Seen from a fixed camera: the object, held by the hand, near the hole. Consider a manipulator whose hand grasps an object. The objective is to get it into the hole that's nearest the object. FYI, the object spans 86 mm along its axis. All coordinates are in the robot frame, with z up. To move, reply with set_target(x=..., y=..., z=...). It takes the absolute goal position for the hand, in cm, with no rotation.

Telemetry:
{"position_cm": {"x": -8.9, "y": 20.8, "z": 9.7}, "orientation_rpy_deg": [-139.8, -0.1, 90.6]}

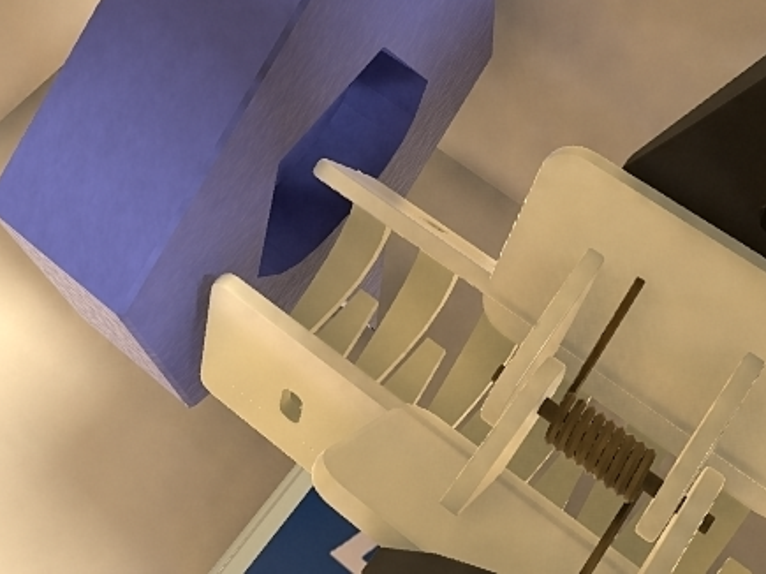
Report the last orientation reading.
[-139.8, -0.1, 90.6]
